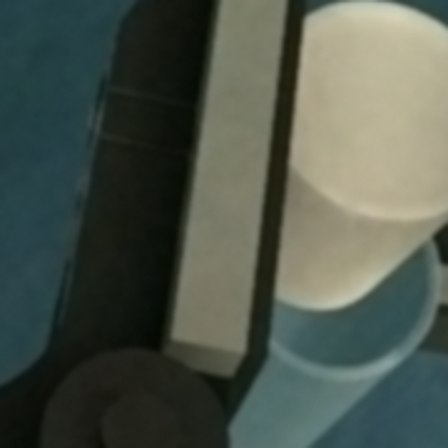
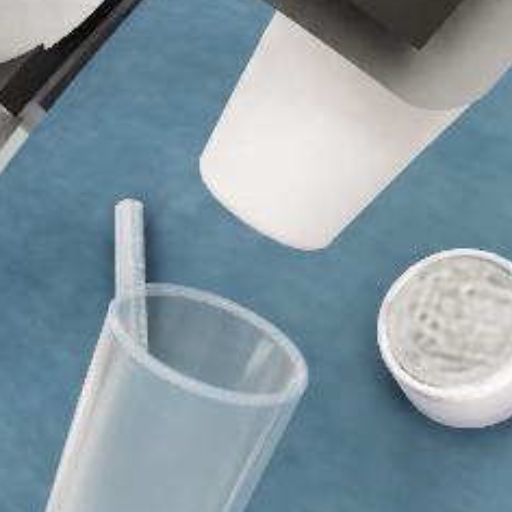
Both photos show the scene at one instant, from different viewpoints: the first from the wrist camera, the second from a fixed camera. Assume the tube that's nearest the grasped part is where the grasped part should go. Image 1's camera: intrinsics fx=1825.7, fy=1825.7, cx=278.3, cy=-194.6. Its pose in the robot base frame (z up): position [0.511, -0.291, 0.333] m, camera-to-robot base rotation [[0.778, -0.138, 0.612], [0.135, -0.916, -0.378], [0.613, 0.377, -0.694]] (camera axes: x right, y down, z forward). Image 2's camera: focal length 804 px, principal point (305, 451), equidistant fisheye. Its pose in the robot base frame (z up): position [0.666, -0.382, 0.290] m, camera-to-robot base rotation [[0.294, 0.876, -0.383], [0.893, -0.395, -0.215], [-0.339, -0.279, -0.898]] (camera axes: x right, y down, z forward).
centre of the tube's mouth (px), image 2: (212, 335)
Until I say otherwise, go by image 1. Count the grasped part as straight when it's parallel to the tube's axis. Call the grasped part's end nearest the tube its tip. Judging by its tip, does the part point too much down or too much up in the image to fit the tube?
down
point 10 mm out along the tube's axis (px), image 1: (357, 246)
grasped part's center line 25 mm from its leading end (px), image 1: (381, 110)
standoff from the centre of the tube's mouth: 13 mm
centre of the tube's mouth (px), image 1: (339, 270)
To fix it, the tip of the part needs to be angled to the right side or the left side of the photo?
It needs to be angled to the right side.
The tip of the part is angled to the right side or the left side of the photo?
It is angled to the left side.
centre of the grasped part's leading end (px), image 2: (262, 204)
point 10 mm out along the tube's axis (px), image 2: (250, 246)
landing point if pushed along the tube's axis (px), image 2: (215, 313)
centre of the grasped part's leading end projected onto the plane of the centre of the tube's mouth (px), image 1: (288, 267)
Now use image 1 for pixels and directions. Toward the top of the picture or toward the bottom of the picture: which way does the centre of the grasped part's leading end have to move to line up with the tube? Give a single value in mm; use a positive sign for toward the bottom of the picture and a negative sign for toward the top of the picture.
0
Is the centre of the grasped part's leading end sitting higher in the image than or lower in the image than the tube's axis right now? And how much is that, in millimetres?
0 mm
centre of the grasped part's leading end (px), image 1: (309, 234)
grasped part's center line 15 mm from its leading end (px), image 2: (351, 82)
